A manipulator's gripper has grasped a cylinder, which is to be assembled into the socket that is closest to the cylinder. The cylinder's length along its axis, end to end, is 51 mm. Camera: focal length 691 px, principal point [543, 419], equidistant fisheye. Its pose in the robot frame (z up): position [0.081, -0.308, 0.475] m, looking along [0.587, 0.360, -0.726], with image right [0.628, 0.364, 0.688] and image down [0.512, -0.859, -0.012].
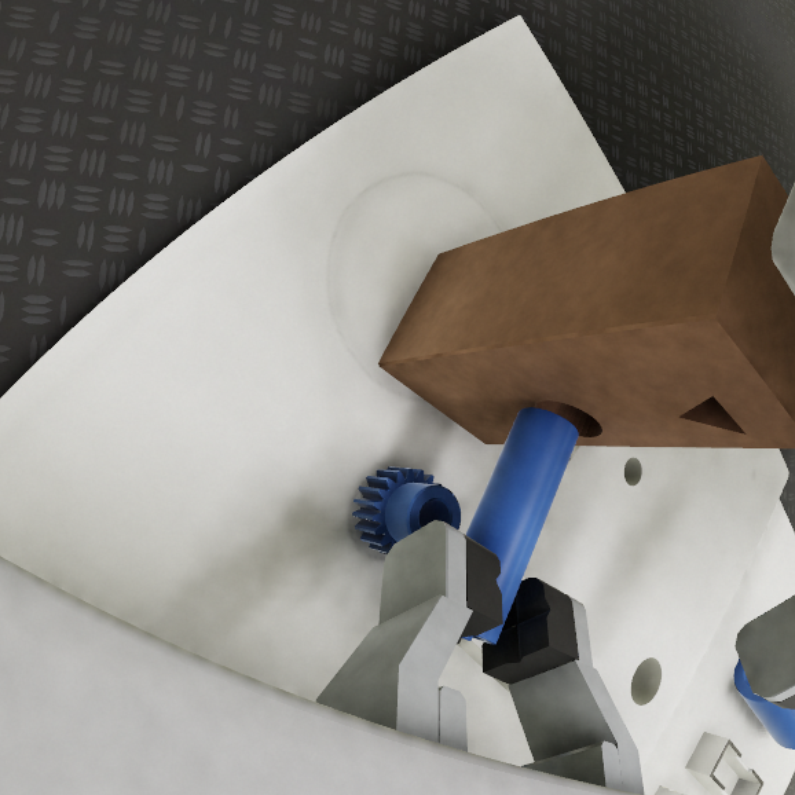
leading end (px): [549, 421]
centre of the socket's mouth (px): [568, 419]
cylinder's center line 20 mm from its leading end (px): [516, 502]
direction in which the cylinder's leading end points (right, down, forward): [0.36, -0.86, 0.37]
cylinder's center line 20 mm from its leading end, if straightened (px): [515, 502]
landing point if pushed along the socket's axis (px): [552, 415]

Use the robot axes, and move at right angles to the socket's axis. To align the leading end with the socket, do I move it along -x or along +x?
+x

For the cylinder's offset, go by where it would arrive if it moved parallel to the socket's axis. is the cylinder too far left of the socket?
yes

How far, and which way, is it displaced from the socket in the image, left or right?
3.7 mm left

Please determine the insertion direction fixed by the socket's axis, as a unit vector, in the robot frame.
[0.00, 1.00, 0.00]

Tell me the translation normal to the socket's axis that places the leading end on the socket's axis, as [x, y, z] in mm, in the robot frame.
[2.1, 0.0, 3.3]

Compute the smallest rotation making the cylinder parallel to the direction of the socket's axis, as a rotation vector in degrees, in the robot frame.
[1, 0, 0]

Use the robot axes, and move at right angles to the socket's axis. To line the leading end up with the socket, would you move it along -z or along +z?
+z
